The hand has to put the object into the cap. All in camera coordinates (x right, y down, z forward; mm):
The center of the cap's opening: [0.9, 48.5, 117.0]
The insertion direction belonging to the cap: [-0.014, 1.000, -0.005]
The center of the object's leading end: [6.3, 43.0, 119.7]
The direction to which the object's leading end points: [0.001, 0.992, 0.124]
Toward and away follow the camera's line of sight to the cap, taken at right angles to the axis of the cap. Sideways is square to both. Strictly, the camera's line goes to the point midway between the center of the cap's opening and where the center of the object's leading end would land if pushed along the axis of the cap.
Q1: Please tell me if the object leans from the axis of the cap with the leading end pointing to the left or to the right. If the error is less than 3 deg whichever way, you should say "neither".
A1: neither

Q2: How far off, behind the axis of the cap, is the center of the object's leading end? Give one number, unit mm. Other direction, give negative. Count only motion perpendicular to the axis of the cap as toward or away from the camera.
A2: 2.9

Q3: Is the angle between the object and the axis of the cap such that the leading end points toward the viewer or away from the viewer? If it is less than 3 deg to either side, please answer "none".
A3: away

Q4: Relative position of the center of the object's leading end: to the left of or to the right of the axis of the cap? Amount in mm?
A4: right, 5.2 mm
